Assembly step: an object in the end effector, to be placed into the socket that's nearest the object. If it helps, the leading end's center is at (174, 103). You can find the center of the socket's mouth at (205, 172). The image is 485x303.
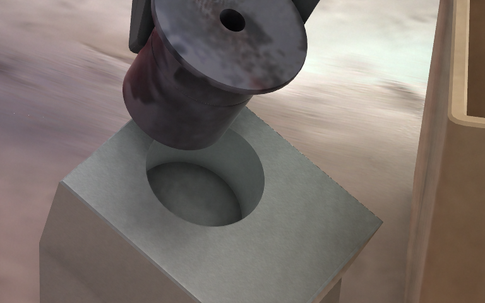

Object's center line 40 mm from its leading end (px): (227, 27)
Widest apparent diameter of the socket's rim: 123 px
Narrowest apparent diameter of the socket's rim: 102 px
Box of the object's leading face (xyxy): [121, 56, 227, 152]
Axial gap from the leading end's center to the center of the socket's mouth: 9.3 mm
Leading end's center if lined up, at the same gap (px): (213, 156)
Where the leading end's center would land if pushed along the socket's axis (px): (167, 119)
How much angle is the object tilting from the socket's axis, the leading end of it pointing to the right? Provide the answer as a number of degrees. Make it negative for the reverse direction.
-7
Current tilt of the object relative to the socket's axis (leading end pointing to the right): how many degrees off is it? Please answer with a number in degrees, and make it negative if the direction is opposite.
-7
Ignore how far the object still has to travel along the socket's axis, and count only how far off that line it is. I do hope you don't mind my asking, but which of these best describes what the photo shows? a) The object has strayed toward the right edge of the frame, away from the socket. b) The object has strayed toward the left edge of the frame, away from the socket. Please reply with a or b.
b
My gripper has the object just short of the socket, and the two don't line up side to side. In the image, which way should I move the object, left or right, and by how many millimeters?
Right, 17.4 mm
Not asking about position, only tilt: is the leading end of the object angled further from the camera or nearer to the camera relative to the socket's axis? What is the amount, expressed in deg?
Nearer, 5°
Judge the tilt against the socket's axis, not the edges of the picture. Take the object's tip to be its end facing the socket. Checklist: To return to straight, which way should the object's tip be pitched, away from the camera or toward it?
The tip should be pitched 5° away from the camera.
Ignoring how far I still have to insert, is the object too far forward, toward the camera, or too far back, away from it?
It's too far back.
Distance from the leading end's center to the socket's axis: 21.1 mm
